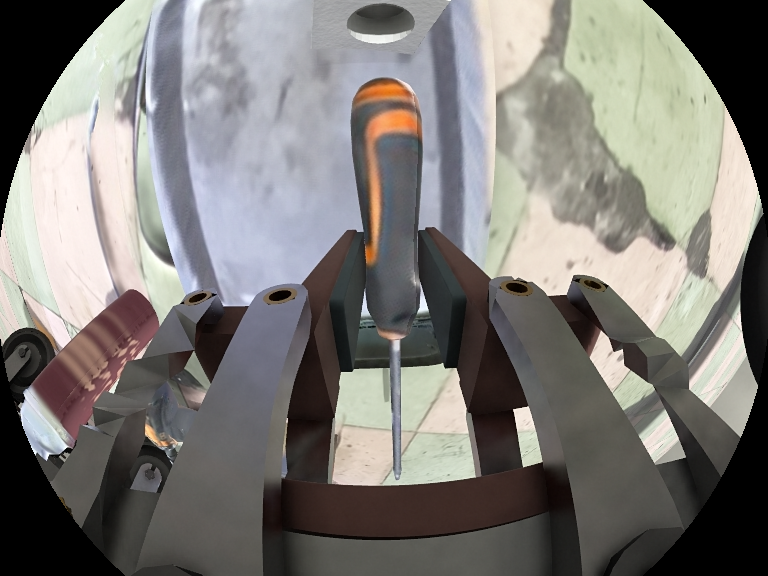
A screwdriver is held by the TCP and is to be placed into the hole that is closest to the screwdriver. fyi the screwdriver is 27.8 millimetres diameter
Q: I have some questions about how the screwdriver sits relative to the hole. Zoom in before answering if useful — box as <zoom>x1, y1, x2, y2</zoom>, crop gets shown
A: <zoom>130, 0, 550, 420</zoom>
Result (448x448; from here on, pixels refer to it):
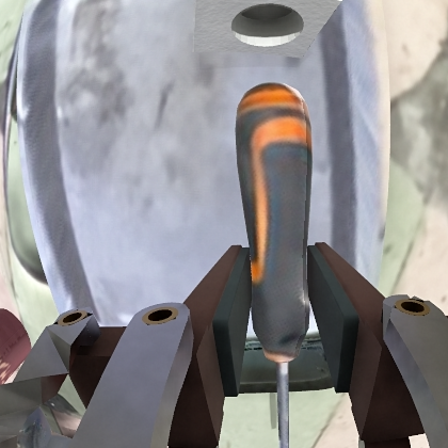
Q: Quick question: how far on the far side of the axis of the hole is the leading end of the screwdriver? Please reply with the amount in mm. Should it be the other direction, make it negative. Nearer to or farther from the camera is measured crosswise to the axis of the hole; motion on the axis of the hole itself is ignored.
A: 0.6
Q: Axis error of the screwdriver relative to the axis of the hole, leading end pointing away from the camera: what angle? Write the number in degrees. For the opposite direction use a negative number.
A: -6
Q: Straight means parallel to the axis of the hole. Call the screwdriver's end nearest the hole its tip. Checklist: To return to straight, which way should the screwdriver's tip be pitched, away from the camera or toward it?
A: The tip should be pitched 6° away from the camera.
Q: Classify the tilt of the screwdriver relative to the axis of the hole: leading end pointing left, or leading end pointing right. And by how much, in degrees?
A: Right, 1 degree
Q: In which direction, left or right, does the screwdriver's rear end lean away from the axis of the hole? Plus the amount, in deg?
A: Left, 1 degree
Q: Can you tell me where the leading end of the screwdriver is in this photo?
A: (271, 87)
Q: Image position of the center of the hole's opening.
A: (267, 26)
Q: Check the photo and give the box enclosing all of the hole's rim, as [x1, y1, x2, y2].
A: [230, 3, 303, 46]
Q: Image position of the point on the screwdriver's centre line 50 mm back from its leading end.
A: (276, 211)
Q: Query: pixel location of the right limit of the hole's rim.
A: (303, 25)
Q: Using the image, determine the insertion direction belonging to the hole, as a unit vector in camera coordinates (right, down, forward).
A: [-0.05, -0.97, -0.22]
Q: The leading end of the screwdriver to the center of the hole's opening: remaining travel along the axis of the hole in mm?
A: 34.1 mm
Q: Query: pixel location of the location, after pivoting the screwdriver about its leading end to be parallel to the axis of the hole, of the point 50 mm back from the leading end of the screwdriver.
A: (278, 210)
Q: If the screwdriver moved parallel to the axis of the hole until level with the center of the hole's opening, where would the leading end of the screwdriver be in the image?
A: (266, 27)
